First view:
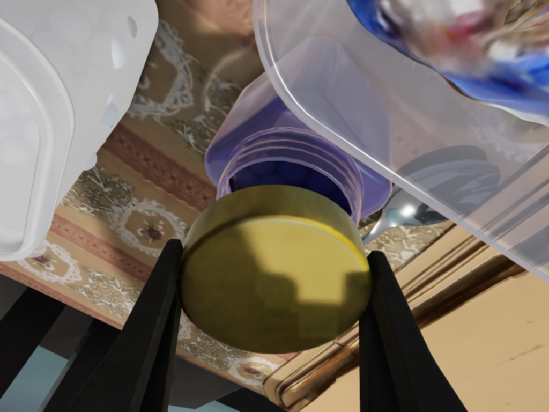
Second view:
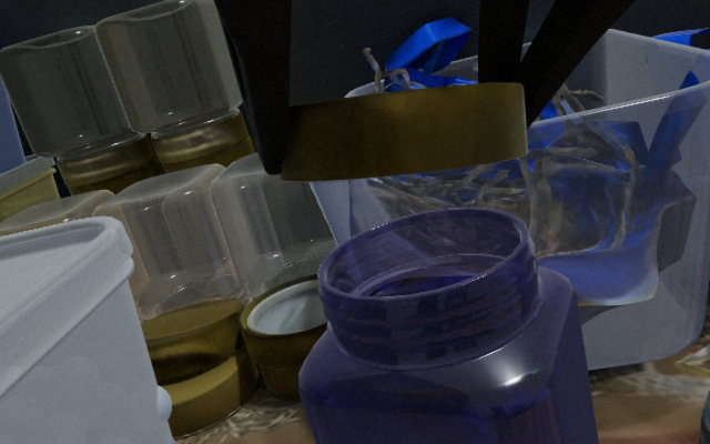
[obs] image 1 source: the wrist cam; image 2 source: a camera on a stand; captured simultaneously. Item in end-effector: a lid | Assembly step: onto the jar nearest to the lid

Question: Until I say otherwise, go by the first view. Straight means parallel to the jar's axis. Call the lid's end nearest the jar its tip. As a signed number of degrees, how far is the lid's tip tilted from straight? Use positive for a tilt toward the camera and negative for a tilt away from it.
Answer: -9°

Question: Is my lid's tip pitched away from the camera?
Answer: Yes.

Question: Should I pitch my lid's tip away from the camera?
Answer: No.

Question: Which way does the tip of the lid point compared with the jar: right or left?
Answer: Left

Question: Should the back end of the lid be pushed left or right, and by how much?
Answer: Left, 10°

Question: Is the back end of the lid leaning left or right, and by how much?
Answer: Right, 10°
